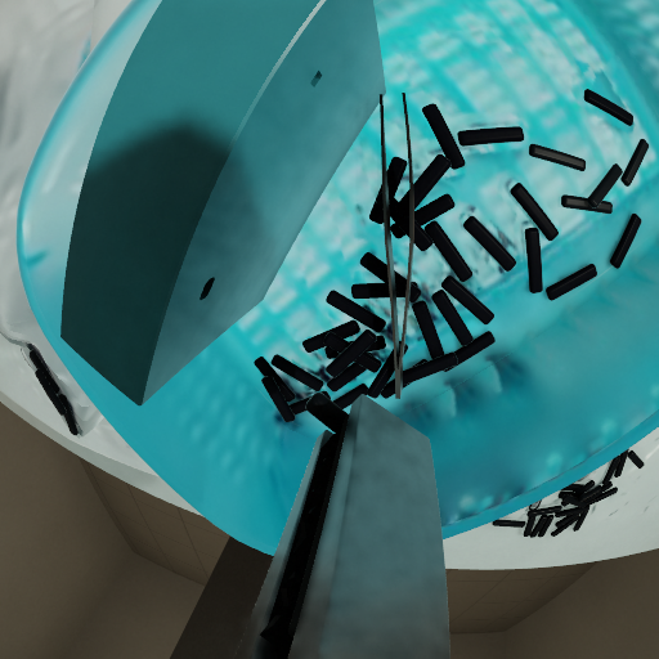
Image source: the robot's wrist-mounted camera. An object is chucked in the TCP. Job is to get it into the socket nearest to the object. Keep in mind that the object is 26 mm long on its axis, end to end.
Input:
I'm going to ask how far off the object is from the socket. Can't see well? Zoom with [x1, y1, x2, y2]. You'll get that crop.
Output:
[130, 240, 380, 490]
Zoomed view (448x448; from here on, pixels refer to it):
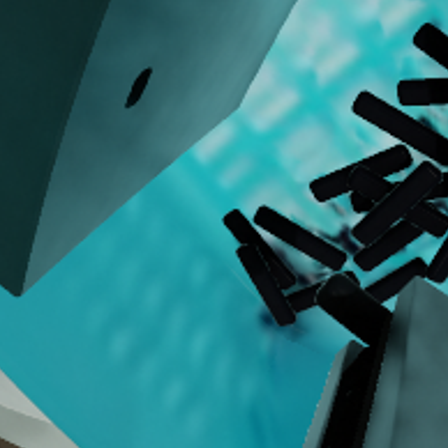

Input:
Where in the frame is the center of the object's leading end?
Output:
[323, 283]

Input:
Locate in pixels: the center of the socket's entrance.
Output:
[138, 88]

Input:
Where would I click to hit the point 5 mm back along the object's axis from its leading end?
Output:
[354, 309]

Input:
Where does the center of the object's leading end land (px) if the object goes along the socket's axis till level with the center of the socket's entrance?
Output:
[104, 141]

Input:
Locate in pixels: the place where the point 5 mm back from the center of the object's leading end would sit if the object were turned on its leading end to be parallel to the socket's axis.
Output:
[357, 304]

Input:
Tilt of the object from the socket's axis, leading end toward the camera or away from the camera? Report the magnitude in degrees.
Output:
away, 4°

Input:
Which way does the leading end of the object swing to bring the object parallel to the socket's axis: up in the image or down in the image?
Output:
down

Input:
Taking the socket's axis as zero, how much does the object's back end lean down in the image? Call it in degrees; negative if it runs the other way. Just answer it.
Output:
+8
